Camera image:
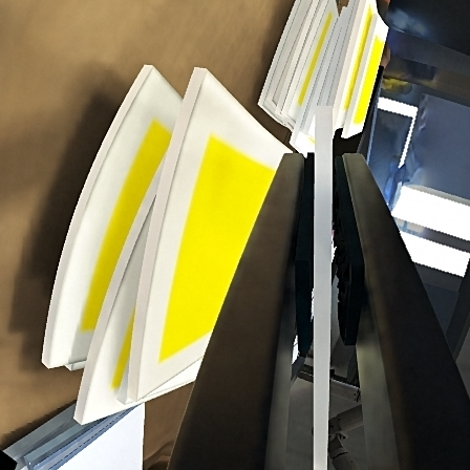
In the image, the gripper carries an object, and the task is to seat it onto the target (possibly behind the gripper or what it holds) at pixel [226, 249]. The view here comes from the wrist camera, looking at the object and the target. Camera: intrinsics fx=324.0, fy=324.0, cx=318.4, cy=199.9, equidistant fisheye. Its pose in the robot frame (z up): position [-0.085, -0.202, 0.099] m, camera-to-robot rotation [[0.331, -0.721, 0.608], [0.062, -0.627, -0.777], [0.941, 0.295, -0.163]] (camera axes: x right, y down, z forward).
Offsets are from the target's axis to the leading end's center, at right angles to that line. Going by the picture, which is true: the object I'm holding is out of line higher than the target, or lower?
higher
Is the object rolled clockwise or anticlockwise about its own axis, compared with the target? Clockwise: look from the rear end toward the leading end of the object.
Anticlockwise
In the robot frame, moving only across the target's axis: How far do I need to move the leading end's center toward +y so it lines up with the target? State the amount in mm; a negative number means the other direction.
-1.2
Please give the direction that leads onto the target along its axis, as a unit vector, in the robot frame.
[0.00, 0.00, -1.00]
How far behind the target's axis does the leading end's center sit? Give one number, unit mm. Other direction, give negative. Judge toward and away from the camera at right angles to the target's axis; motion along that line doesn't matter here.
-1.0
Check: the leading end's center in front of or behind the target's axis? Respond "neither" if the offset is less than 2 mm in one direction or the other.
neither
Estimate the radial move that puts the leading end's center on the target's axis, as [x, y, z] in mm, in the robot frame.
[-0.2, -1.2, 0.0]
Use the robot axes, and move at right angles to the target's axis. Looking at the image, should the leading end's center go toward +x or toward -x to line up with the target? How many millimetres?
-x, 0.2 mm
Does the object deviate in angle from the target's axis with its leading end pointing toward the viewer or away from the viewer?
Toward
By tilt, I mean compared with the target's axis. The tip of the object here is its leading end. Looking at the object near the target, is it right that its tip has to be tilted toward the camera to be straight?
No
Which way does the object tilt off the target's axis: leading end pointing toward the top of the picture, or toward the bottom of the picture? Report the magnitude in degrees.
Down, 19°
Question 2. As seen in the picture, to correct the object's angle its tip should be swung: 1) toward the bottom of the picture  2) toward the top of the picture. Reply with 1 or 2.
2
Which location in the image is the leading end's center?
[315, 281]
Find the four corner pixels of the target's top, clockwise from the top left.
[206, 70], [295, 145], [242, 325], [131, 415]
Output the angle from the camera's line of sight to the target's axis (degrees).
68°
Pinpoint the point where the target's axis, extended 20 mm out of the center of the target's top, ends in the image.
[270, 266]
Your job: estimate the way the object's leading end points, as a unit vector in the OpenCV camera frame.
[-1.00, -0.01, 0.00]
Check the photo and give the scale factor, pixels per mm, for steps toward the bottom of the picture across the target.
2.4
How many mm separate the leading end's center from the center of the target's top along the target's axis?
38.7 mm
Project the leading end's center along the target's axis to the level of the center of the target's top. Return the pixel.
[226, 248]
